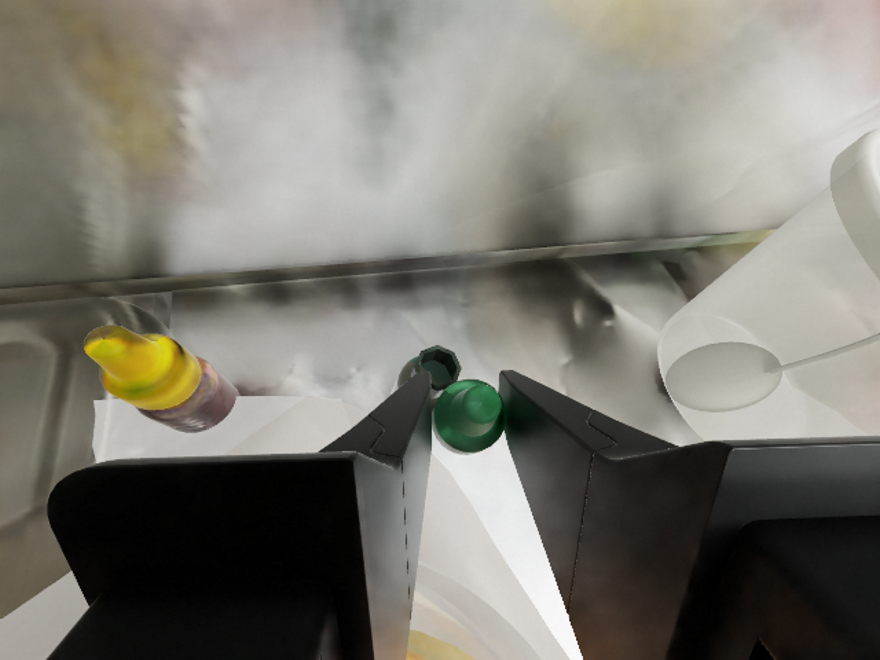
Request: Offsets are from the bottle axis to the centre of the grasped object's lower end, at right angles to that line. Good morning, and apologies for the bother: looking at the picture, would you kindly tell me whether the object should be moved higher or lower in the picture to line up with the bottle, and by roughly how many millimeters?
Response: Higher, by 18 mm
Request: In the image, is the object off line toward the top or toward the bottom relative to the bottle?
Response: Toward the bottom
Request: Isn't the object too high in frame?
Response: No
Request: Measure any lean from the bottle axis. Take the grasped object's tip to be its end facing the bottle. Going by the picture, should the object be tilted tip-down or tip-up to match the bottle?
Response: tip-down
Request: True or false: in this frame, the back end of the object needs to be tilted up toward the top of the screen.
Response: True
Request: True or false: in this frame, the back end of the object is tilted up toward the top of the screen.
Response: False
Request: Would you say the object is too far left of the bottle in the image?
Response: No
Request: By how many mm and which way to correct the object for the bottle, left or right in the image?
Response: 8 mm left
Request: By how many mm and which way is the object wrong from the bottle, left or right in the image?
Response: 8 mm right
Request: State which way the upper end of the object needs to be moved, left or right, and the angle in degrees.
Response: Right, 8.9 degrees
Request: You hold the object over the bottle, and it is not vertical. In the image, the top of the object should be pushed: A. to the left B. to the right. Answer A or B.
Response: B
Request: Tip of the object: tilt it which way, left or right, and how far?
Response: 8.9° to the left
